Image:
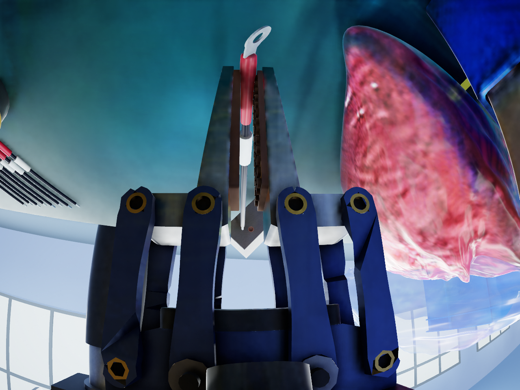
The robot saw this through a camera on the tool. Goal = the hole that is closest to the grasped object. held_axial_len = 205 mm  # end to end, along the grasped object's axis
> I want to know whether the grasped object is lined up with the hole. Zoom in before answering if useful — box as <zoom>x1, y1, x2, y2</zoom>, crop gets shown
<zoom>180, 170, 280, 270</zoom>
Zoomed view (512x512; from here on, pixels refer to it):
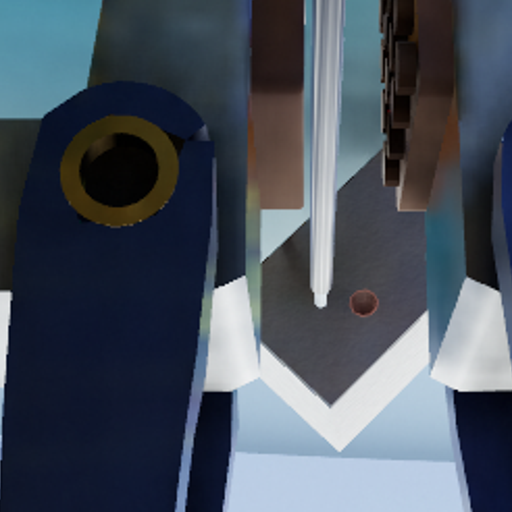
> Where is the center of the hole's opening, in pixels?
(363, 303)
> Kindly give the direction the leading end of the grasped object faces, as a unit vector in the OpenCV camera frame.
[-0.07, 0.45, 0.89]
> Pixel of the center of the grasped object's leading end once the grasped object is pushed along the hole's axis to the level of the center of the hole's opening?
(321, 304)
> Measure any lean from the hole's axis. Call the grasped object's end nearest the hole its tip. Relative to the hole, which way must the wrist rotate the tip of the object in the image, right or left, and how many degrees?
Right, 4 degrees
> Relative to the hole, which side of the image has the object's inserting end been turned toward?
Left
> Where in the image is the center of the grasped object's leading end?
(320, 301)
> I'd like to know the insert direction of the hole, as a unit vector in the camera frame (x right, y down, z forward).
[0.00, 0.45, 0.89]
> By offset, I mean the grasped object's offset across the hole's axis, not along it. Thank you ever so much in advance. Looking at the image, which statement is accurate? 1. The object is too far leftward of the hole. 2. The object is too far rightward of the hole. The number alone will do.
1
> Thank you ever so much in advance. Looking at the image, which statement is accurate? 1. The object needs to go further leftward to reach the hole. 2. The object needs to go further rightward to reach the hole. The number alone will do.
2
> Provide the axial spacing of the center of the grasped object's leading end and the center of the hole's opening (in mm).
1.7
